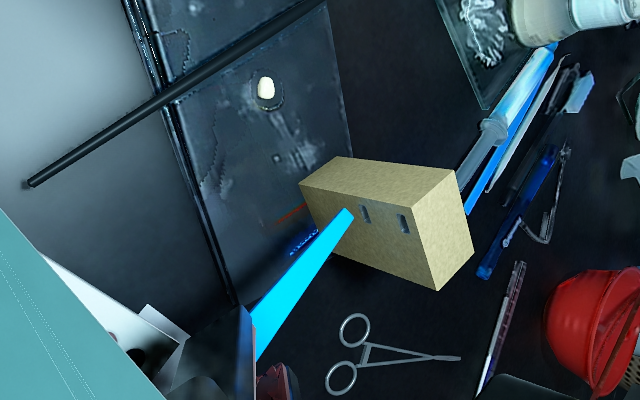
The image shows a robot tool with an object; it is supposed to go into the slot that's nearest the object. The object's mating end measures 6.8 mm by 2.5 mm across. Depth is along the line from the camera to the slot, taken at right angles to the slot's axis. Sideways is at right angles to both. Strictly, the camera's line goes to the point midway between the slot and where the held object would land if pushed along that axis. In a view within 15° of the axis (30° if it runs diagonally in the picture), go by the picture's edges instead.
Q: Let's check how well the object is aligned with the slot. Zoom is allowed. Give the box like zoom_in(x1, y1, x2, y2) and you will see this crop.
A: zoom_in(270, 180, 380, 290)
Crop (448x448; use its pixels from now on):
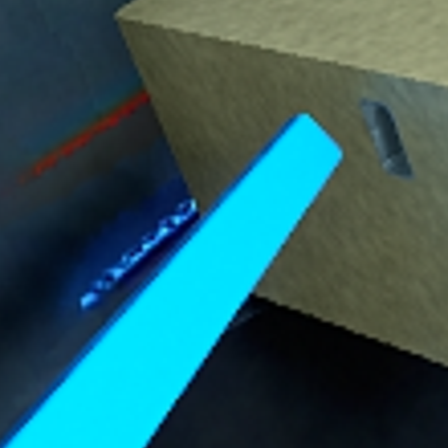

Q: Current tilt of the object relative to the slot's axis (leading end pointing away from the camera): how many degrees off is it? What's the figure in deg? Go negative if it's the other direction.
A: 17

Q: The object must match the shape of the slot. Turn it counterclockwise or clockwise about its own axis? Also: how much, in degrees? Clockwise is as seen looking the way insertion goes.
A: Clockwise, 17 degrees

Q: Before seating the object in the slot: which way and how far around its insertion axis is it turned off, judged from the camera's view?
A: counterclockwise 17°

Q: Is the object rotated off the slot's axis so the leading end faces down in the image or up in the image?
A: Up
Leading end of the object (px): [319, 133]
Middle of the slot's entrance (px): [387, 139]
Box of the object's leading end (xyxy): [295, 106, 342, 159]
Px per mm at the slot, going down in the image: 10.3
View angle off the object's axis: 44 degrees
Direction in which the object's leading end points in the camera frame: [0.47, -0.53, 0.70]
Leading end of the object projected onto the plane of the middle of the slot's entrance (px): [364, 97]
